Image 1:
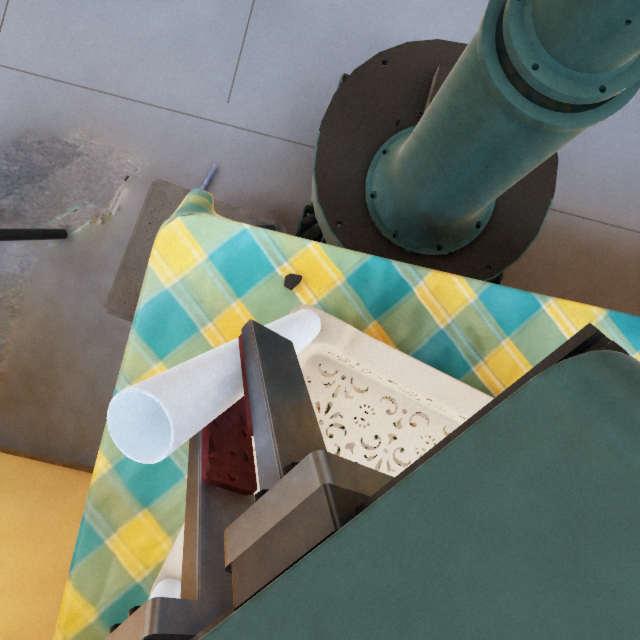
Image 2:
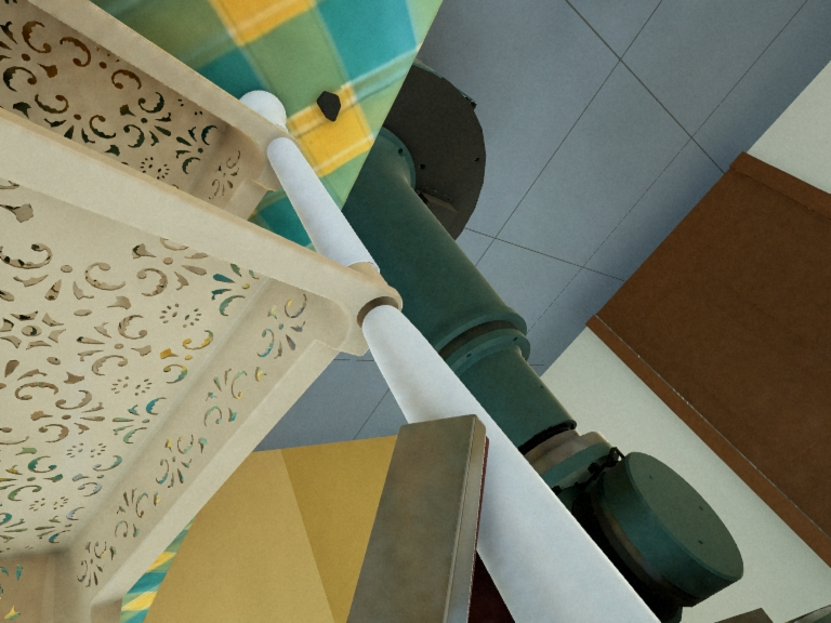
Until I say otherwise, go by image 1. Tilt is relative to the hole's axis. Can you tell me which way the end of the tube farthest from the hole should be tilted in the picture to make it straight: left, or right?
Right

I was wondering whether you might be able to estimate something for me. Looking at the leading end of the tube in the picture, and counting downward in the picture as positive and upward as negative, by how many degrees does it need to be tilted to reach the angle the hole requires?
+11°

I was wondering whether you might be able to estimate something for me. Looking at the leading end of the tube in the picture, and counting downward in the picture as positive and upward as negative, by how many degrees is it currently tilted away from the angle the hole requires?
-11°

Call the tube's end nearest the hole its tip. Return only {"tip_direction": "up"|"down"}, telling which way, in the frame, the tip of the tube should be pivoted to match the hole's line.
{"tip_direction": "down"}
